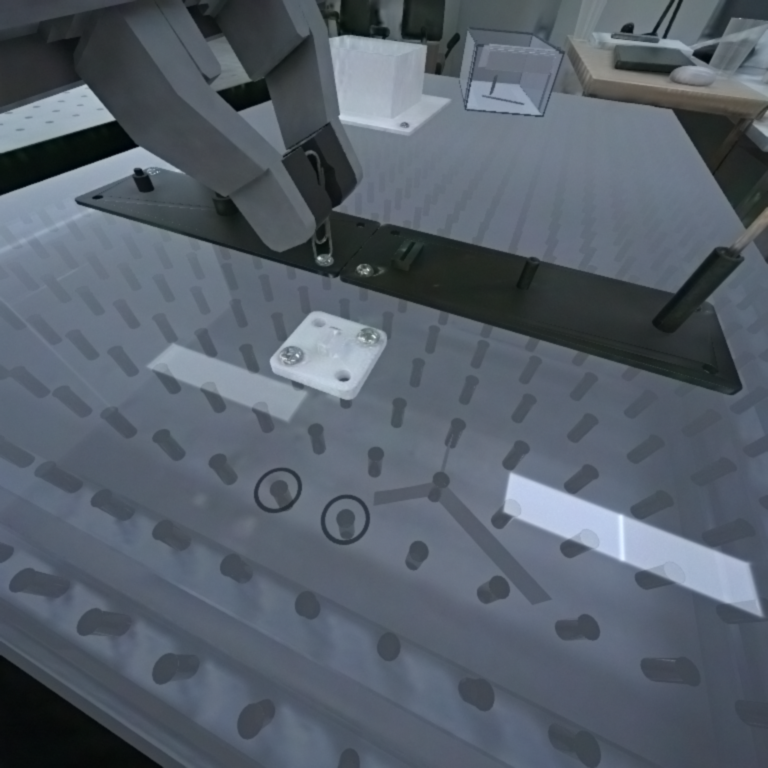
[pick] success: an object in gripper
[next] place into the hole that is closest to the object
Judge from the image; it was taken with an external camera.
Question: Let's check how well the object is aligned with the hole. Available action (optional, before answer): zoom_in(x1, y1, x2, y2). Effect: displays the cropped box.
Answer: zoom_in(230, 170, 440, 380)
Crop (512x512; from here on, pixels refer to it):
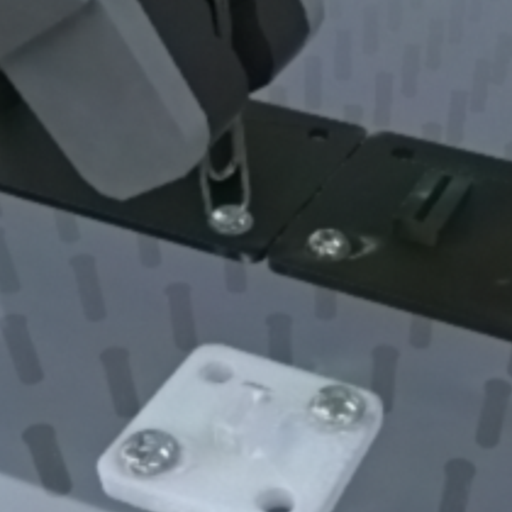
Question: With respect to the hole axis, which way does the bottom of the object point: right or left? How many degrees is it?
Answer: right, 2°
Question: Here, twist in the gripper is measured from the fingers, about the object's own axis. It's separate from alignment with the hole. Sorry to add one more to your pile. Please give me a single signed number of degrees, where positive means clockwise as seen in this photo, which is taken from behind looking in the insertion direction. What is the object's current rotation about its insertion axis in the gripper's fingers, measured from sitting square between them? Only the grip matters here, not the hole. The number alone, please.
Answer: 21
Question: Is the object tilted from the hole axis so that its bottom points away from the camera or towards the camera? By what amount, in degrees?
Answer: away, 5°
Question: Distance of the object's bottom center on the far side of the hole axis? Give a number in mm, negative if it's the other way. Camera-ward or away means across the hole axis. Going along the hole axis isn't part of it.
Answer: 0.2
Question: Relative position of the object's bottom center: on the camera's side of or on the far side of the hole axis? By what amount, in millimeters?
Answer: far side, 0.2 mm
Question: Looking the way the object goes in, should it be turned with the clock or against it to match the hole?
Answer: Against it
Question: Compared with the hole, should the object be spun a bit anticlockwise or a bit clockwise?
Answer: anticlockwise
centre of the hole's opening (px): (244, 406)
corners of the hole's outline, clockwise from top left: (251, 387), (263, 391), (237, 426), (225, 422)
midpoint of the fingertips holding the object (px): (230, 121)
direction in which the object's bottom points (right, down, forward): [-0.03, 0.56, 0.83]
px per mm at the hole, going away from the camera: 3.9
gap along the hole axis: 34.8 mm
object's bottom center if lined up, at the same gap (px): (227, 226)
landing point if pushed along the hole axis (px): (248, 405)
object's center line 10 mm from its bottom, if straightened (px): (225, 158)
